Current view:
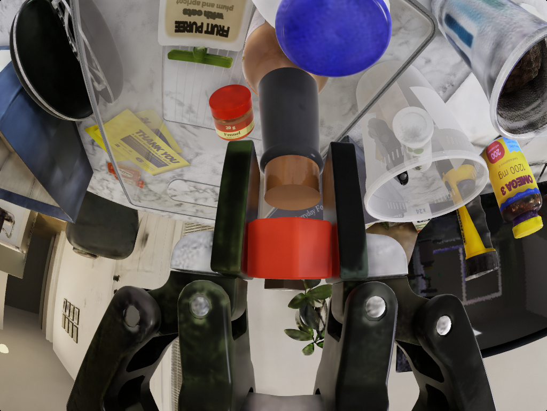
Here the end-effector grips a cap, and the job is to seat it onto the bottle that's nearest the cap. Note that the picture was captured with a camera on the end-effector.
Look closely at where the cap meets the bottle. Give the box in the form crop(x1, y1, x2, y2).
crop(170, 60, 440, 330)
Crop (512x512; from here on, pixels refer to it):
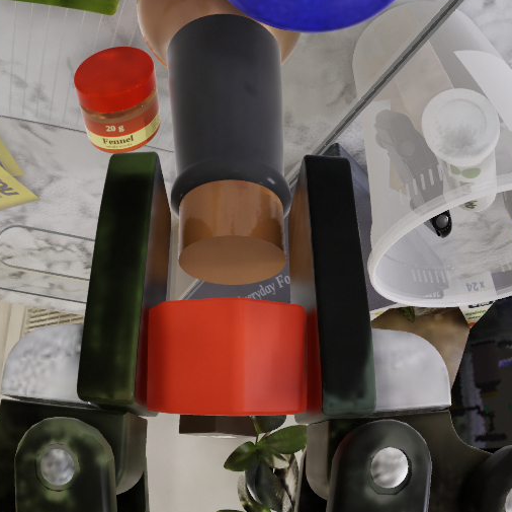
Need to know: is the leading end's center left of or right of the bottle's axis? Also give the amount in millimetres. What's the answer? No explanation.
1 mm left
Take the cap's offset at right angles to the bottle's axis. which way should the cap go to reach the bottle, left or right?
right
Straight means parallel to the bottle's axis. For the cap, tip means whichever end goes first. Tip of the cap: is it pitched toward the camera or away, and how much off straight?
Toward, 10°
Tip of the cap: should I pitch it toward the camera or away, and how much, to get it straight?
Away, 10°
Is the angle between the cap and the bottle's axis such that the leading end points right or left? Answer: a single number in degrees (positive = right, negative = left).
0
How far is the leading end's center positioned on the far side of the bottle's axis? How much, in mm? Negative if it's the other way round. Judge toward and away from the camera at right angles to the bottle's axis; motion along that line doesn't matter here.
-13
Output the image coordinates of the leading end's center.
[227, 315]
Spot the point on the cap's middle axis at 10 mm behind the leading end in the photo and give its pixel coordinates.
[226, 384]
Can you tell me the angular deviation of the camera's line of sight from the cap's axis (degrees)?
80
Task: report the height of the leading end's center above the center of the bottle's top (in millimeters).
15
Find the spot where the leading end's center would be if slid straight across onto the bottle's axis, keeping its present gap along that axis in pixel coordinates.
[232, 341]
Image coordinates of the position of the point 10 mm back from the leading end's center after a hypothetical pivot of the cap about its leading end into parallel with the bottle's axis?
[226, 383]
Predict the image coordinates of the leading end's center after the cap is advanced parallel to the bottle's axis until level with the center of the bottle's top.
[227, 225]
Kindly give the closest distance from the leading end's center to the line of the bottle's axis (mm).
13
